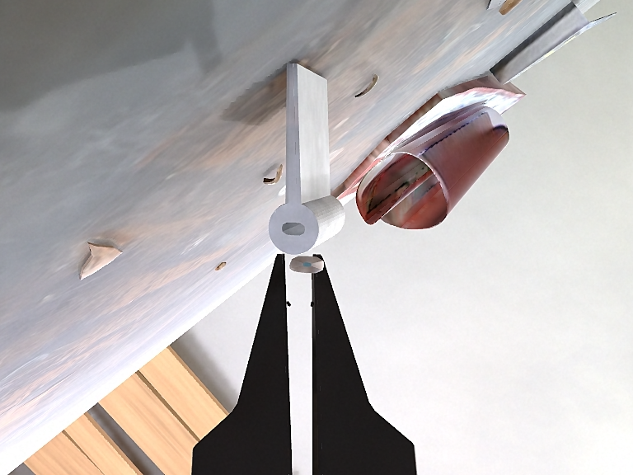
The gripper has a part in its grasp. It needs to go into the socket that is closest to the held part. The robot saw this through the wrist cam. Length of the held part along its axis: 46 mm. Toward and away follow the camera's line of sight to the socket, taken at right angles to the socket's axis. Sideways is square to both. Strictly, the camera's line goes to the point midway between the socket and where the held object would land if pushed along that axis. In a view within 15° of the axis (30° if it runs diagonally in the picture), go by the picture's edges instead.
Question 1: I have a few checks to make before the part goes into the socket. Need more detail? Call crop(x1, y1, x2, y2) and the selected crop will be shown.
crop(170, 170, 410, 410)
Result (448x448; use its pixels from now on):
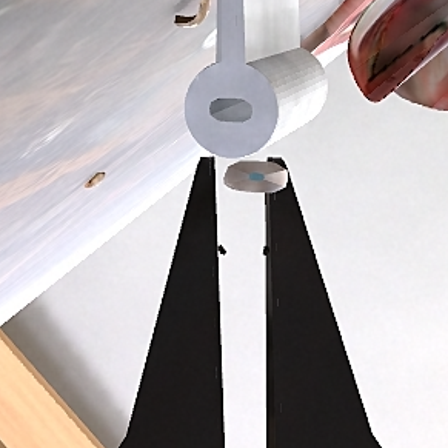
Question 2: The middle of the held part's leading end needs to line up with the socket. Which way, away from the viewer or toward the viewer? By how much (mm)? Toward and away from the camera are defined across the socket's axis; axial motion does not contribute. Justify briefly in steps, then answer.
Leading end at (244, 180), socket at (230, 110)
Gap along the axis ≈ 22.7 mm
Pushed straight in, it lands at (290, 149)
Its miss has a component of 34.1 px toward the viewer
Scale that way ≈ 7.65 px/mm
Offset = 34.1 / 7.65 = 4.5 mm
Answer: 4.5 mm away
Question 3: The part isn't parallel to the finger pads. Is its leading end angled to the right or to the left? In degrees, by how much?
1 deg right
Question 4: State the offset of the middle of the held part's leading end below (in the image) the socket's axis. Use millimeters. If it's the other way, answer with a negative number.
+7.9
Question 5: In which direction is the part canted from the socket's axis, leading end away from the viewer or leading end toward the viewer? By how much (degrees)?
19 deg away
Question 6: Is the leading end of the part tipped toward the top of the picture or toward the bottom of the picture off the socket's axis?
Down
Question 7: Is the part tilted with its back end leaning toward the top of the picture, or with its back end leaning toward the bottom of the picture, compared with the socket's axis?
Up
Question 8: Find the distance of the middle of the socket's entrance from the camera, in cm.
14.9 cm
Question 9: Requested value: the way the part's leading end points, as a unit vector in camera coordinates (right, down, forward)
[-0.04, 0.05, 1.00]
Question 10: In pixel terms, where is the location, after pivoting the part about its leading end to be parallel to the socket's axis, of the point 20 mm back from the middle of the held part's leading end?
(188, 217)
